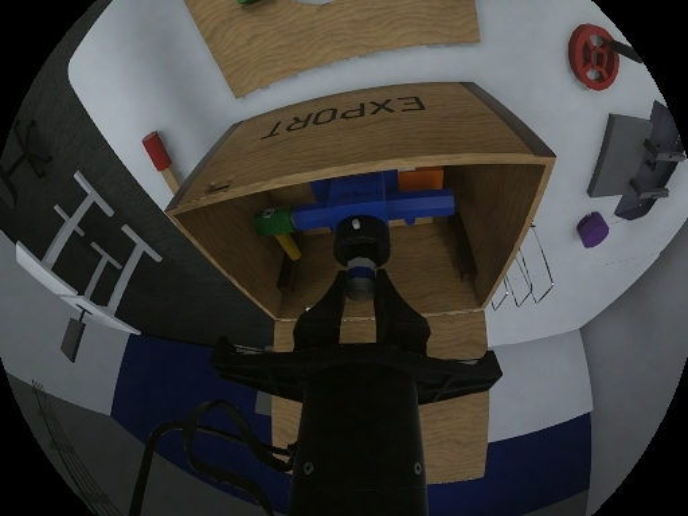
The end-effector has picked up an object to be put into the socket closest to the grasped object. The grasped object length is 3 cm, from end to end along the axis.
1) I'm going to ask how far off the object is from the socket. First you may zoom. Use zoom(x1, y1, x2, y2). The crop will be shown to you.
zoom(280, 210, 420, 350)
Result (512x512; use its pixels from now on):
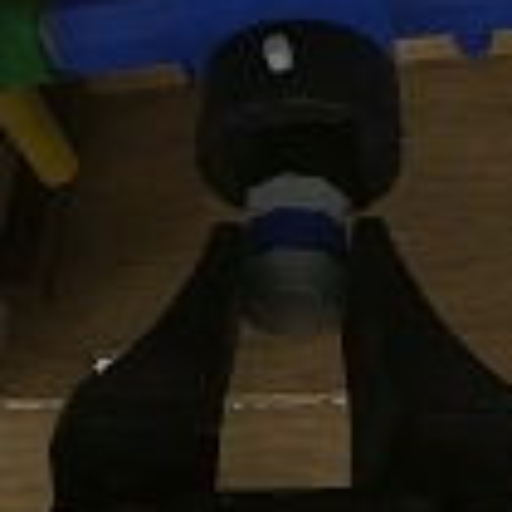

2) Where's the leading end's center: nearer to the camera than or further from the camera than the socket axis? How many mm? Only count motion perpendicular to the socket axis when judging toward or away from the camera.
further, 10.5 mm

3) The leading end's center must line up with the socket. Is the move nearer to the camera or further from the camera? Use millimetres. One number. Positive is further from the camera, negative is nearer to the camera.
-10.5

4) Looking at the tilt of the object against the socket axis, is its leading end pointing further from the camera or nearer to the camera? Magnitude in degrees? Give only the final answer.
0 degrees

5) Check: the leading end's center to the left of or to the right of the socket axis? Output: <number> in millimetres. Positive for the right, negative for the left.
-0.3
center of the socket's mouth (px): (298,168)
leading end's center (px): (296,198)
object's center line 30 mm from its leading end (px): (292,319)
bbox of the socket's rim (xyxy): [218, 118, 370, 211]
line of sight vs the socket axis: 54 degrees
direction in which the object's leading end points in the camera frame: [0.06, -0.81, 0.59]
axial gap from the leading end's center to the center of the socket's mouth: 0.7 mm
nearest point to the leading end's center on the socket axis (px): (298,171)
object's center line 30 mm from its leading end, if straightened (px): (292,319)
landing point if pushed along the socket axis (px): (296,196)
